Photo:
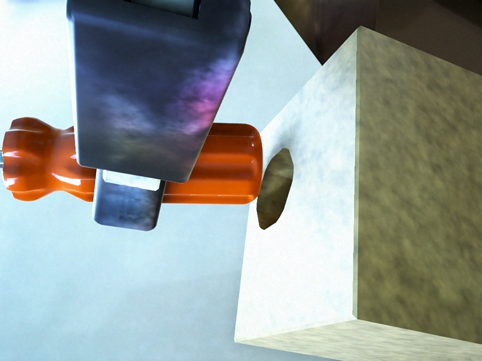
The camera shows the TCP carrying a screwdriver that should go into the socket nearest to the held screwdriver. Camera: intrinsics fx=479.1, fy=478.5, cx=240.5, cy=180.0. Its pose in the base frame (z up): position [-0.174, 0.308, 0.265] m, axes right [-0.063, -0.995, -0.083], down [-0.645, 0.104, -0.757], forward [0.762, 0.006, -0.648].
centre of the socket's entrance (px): (273, 188)
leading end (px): (258, 164)
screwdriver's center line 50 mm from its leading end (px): (119, 161)
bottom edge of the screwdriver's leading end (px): (257, 199)
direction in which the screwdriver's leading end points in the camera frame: [0.99, 0.02, 0.11]
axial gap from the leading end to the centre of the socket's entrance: 6 mm
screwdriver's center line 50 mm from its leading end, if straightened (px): (123, 124)
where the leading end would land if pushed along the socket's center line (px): (273, 168)
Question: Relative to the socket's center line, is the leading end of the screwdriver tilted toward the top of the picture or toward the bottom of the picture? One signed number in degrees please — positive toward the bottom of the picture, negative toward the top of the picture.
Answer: -15
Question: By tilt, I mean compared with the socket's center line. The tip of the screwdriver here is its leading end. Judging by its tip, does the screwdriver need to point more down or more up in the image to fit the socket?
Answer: down
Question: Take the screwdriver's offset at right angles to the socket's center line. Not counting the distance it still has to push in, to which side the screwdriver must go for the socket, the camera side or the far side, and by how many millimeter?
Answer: To the camera side, 6 mm.
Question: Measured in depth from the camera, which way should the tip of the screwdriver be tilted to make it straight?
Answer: Away from the camera
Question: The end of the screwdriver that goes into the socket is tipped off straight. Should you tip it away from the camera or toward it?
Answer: away
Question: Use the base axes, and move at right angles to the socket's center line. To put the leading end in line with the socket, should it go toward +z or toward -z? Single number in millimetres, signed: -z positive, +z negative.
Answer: 2
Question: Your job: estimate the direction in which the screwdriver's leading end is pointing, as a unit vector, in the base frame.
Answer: [0.01, -0.99, -0.17]
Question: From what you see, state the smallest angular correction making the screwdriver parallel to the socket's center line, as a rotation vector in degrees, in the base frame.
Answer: [18, 0, 0]
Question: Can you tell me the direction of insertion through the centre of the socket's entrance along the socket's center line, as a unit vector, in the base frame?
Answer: [0.00, -0.89, -0.46]
